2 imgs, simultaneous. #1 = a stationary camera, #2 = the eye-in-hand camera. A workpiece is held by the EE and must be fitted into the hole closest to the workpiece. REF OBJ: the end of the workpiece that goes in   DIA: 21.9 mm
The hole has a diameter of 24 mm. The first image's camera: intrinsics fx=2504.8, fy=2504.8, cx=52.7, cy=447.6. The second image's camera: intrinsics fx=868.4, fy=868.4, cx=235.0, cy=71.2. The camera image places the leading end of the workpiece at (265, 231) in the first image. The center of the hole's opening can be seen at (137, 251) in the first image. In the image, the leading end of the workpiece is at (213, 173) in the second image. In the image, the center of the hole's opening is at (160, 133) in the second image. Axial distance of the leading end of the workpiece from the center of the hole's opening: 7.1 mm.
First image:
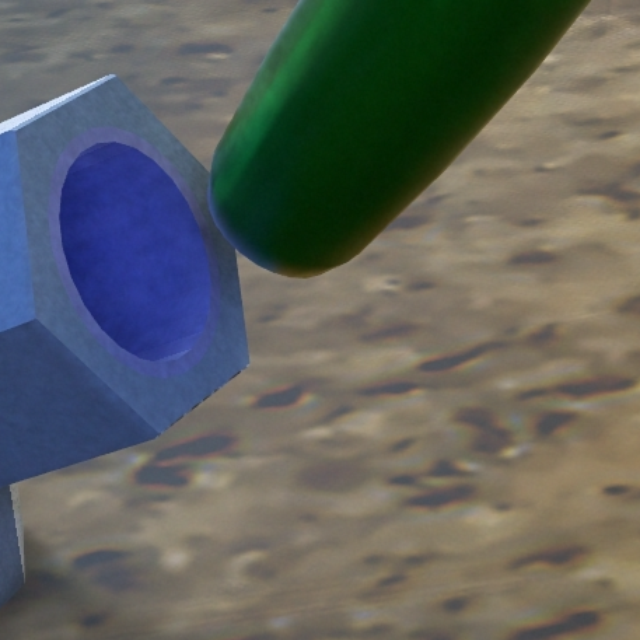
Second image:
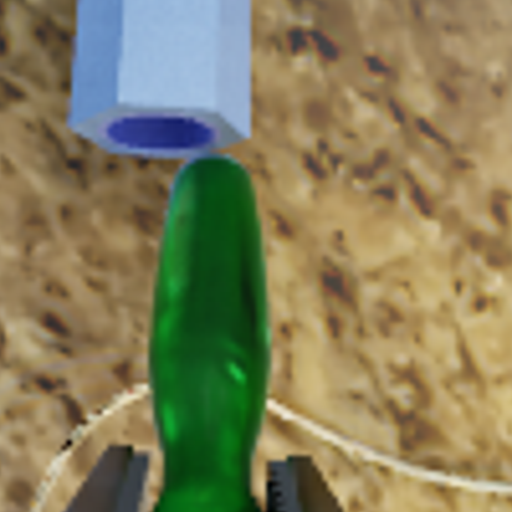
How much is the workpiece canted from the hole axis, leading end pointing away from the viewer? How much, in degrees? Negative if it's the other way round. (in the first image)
8
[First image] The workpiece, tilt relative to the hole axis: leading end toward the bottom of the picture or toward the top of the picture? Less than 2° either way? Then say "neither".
down
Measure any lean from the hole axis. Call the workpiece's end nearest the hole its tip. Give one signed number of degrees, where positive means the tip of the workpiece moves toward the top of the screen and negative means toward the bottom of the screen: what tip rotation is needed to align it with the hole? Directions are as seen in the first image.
26
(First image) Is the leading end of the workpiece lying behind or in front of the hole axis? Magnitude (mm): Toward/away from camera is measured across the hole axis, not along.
behind, 13.3 mm
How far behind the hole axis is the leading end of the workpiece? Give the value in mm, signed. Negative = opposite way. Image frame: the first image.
13.3
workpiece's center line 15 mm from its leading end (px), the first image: (335, 137)
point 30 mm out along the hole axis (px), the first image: (368, 163)
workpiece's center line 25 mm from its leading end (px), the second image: (211, 261)
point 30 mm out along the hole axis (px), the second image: (154, 268)
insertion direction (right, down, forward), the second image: [0.01, -0.92, 0.39]
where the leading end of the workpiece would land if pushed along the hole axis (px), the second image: (213, 143)
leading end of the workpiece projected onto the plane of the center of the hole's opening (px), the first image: (214, 250)
